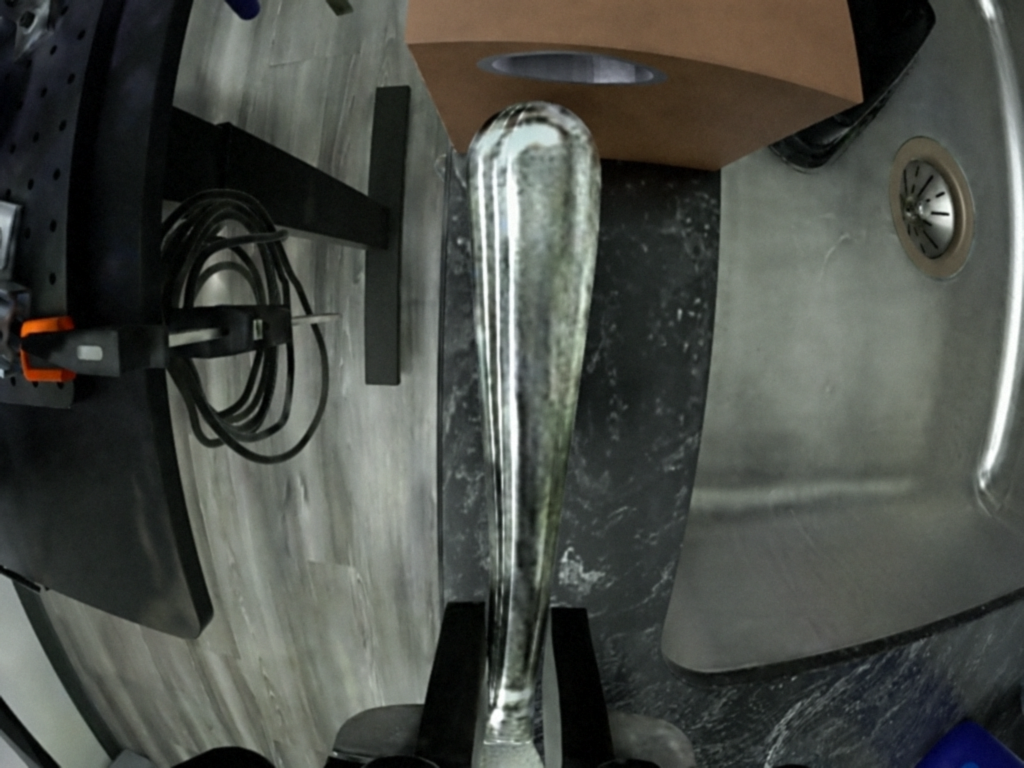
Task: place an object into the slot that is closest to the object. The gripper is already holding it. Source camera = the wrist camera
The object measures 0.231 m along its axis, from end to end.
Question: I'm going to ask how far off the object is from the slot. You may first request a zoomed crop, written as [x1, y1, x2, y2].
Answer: [280, 0, 820, 540]
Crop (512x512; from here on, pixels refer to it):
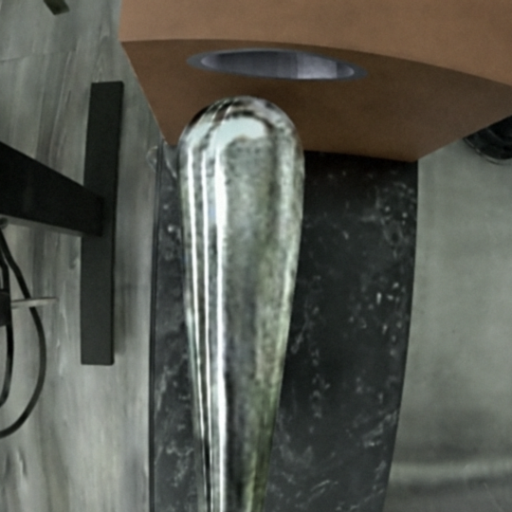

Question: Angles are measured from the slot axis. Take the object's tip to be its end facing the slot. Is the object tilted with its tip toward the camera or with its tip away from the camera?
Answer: It's tilted 5° with its tip away from the camera.

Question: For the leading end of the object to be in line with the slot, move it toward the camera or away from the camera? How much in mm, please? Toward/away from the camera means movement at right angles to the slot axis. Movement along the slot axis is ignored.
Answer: toward, 0.6 mm
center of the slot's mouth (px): (278, 65)
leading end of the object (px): (244, 98)
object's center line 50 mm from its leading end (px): (234, 376)
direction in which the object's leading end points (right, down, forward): [0.04, -0.99, -0.12]
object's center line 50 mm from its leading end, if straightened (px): (237, 371)
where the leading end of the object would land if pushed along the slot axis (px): (245, 65)
